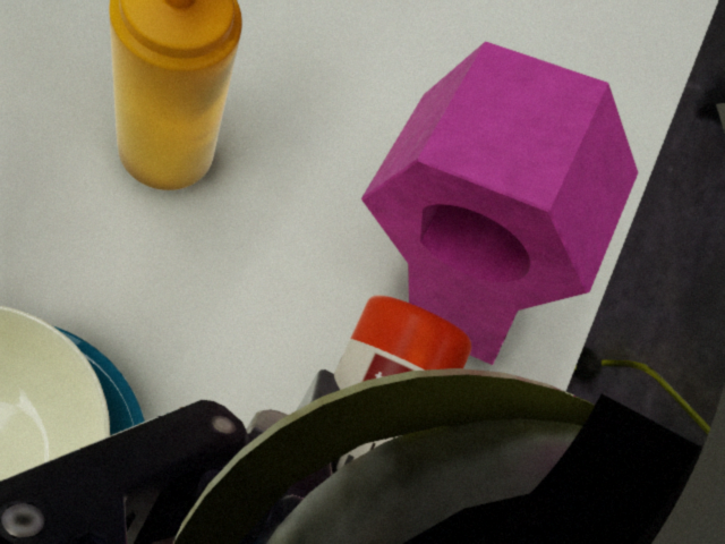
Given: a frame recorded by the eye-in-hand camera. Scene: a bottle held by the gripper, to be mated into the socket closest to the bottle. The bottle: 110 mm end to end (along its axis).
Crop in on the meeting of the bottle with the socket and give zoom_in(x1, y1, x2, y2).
zoom_in(250, 100, 650, 500)
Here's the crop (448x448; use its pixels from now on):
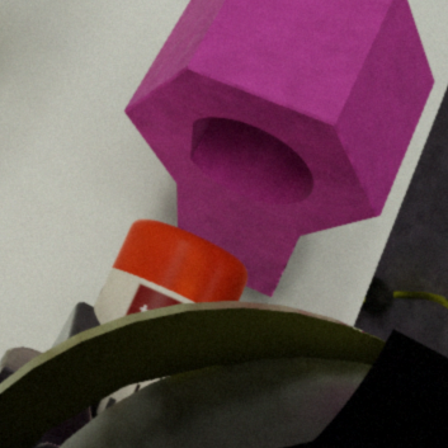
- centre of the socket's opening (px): (245, 162)
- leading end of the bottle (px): (191, 242)
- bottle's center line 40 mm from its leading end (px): (125, 392)
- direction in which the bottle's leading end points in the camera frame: [0.41, -0.89, 0.18]
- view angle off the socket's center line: 61 degrees
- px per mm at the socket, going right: 3.8
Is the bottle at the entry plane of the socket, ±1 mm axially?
no
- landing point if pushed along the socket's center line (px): (237, 152)
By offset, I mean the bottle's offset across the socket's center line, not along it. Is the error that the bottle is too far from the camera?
No
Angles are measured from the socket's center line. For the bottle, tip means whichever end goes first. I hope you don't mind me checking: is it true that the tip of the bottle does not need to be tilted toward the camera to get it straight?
Yes
